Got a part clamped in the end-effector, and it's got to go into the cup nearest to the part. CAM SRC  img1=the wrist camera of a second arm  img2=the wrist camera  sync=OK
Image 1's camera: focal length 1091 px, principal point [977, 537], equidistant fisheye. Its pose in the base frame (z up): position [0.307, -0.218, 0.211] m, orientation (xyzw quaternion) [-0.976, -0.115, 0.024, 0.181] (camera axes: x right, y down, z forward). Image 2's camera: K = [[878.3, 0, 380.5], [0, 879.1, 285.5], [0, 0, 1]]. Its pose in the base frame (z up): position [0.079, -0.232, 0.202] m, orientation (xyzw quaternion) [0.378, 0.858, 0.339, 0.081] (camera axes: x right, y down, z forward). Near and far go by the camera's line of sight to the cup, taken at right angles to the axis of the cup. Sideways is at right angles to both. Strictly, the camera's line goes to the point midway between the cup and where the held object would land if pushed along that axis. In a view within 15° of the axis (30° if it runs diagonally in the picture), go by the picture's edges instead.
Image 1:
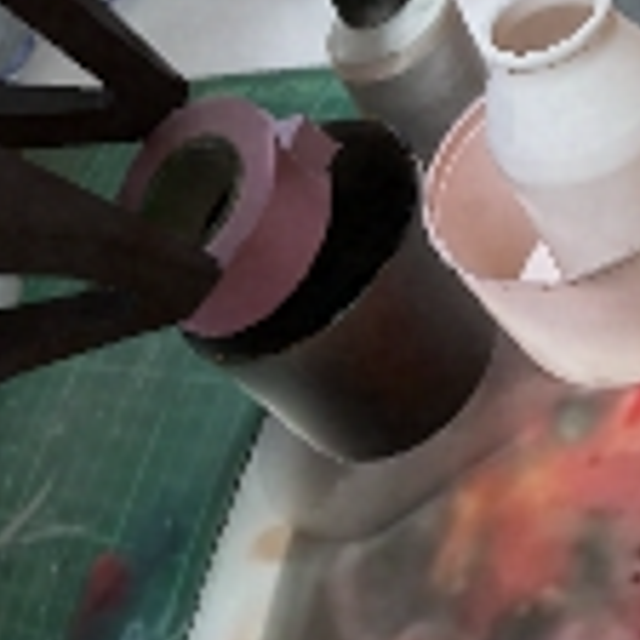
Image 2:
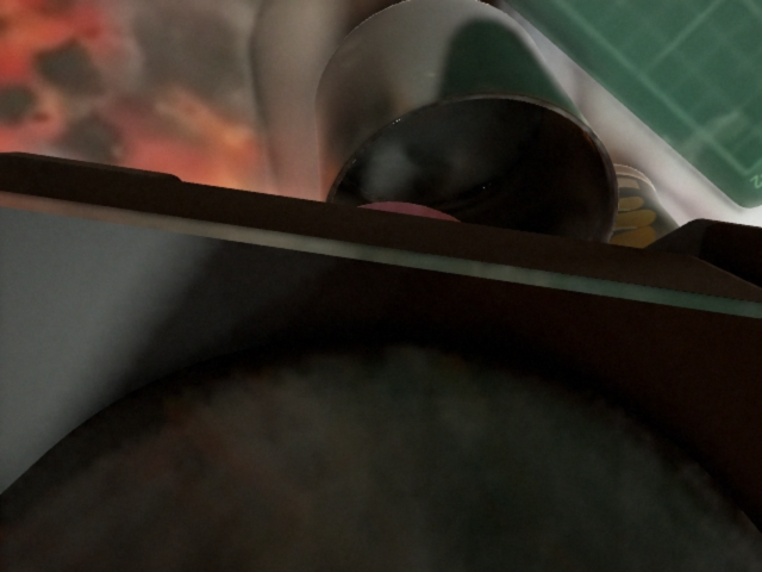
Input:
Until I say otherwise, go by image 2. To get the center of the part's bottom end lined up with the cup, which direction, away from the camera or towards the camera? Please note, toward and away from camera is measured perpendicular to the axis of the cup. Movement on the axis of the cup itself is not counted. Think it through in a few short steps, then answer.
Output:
Image 2: leading end at [401, 296], cup at [471, 229]
Image 1: leading end at [243, 231], cup at [288, 231]
Let g be the gap along the axis, d the offset away from image 2's camera, and s the offset to the right in image 2
s ≈ -17.3 mm
In image 2 it looks 8.0 mm out along the axis: 0.62 g + 0.78 d + 0.06 s = 8.0
In image 1 it looks 6.4 mm out along the axis: 0.78 g - 0.03 d + 0.62 s = 6.4
Solving: g = 21.7 mm, d = -5.7 mm
So: Away
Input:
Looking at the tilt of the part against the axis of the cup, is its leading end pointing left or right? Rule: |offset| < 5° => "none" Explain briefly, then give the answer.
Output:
Leading end at [401, 296]
10 mm back along its center line: [397, 326]
If it were straight, that would be at [408, 331]
The difference has a component of 9.1 px left
At about 5.4 px/mm, that's 9.1 / 5.4 = 1.7 mm
Its rear end leans asin(1.7 / 10) = 10° that way, so its leading end points right
So: Right
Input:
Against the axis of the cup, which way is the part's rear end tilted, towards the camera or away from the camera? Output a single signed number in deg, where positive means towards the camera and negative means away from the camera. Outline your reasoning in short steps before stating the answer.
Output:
Leading end at [401, 296]
10 mm back along its center line: [397, 326]
If it were straight, that would be at [408, 331]
The difference has a component of 6.4 px towards the camera
At about 3.92 px/mm, that's 6.4 / 3.92 = 1.6 mm
Its rear end leans asin(1.6 / 10) = 9° that way, so its leading end points away from the camera
So: 9
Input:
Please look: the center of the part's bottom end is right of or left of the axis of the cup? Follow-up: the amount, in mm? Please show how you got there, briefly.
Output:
Leading end at [401, 296], cup at [471, 229]
Gap along the axis ≈ 21.7 mm
Pushed straight in, it lands at [387, 230]
Its miss has a component of 80.7 px left
Scale that way ≈ 4.68 px/mm
Offset = 80.7 / 4.68 = 17.2 mm
So: 17.2 mm left
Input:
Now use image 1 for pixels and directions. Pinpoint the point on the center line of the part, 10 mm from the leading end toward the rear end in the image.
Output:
[213, 212]
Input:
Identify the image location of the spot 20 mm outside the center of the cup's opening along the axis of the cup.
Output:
[243, 175]
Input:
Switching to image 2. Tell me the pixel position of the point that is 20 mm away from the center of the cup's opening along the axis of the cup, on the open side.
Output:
[490, 289]
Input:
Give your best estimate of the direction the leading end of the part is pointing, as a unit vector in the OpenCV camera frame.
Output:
[0.09, -0.55, 0.83]
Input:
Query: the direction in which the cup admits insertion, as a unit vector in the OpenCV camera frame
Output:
[-0.12, -0.64, 0.76]
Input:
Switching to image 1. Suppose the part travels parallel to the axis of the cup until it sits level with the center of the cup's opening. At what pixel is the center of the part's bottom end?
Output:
[296, 291]
